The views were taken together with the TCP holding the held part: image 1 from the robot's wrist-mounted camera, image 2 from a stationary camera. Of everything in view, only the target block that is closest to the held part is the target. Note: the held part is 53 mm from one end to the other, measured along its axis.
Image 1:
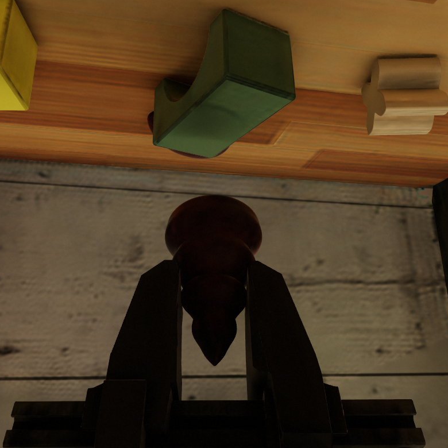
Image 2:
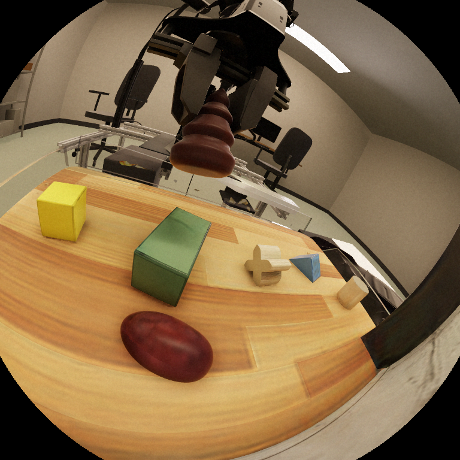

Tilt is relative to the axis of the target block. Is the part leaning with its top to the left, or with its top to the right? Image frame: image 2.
Top to the left

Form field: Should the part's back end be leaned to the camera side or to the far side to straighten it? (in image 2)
The back end should be leaned 24° to the camera side.

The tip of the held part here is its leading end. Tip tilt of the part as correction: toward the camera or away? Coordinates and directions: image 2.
As correction, the tip should be tilted 24° away from the camera.

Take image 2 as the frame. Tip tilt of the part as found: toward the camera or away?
As found, the tip is tilted 24° toward the camera.

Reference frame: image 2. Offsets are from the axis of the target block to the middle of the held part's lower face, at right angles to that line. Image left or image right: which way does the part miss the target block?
Image left

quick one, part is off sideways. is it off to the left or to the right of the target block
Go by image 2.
to the left

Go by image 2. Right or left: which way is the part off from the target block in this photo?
It's off to the left.
